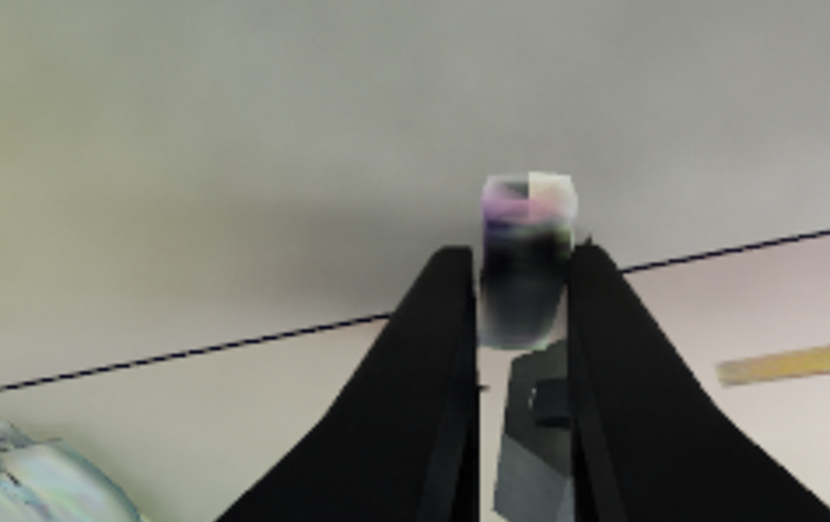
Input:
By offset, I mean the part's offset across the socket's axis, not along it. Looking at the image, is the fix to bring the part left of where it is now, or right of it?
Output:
The fix is to bring it right.
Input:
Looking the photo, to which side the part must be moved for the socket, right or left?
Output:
Right
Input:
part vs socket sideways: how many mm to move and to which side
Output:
7 mm, right
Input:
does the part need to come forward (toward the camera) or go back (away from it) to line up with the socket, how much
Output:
forward, 4 mm
